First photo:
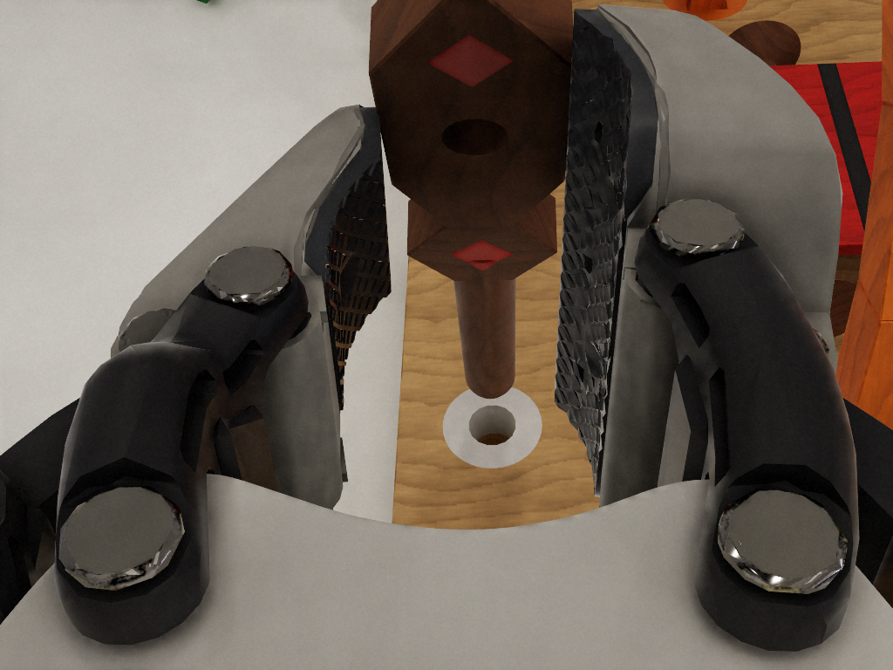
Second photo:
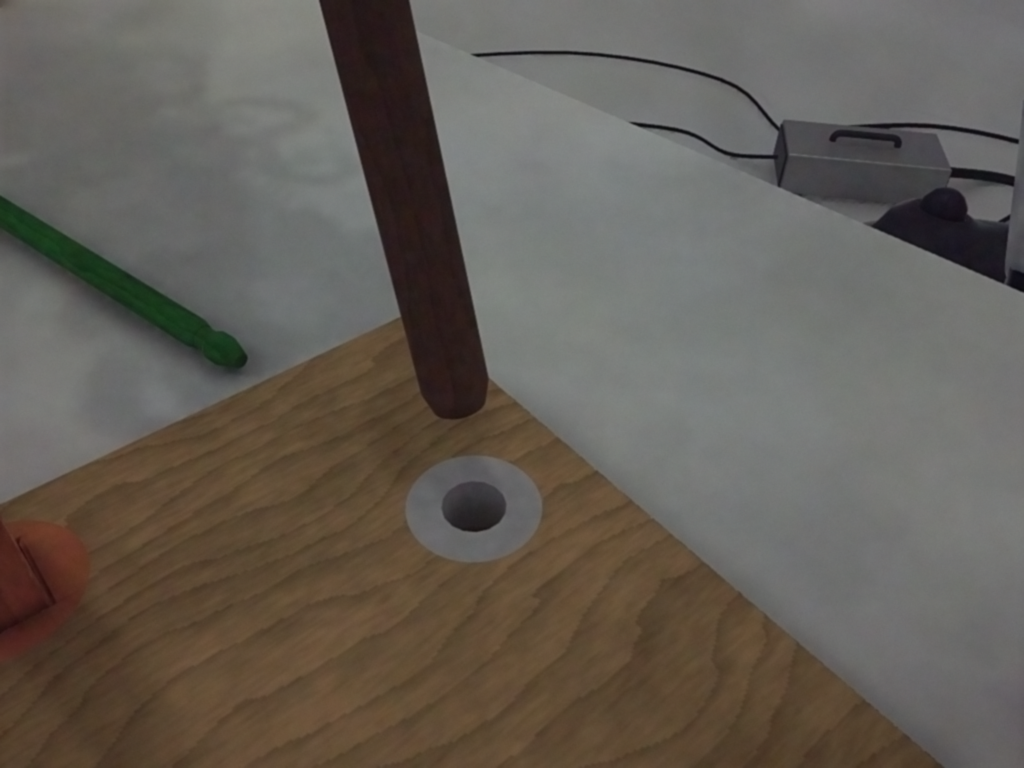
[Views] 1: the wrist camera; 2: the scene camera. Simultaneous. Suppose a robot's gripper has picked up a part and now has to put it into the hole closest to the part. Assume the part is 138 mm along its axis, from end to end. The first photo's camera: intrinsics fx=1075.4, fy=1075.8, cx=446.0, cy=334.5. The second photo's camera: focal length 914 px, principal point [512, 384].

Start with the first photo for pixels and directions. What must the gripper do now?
Tilt the part's upper end 15° farther from the camera, pivoting on its leading end. Shift the part 2.9 mm farther from the camera. Then guide it straight in.
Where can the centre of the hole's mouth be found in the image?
[492, 425]
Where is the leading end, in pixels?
[490, 380]
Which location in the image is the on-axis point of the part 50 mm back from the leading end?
[485, 288]
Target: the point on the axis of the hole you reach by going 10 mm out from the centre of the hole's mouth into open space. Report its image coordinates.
[490, 402]
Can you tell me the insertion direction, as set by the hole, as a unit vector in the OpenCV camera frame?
[0.07, 0.60, 0.80]
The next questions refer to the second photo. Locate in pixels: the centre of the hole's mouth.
[473, 506]
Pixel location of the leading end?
[459, 405]
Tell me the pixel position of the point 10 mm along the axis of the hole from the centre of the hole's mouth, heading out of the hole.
[473, 468]
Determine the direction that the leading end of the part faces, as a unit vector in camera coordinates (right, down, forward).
[0.16, 0.84, 0.52]
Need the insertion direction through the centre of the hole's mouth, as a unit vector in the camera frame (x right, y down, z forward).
[-0.02, 0.73, 0.68]
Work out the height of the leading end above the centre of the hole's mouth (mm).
22.9 mm
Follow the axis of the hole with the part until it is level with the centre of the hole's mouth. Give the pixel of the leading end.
[461, 497]
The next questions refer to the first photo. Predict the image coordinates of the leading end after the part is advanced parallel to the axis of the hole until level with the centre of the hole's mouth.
[494, 435]
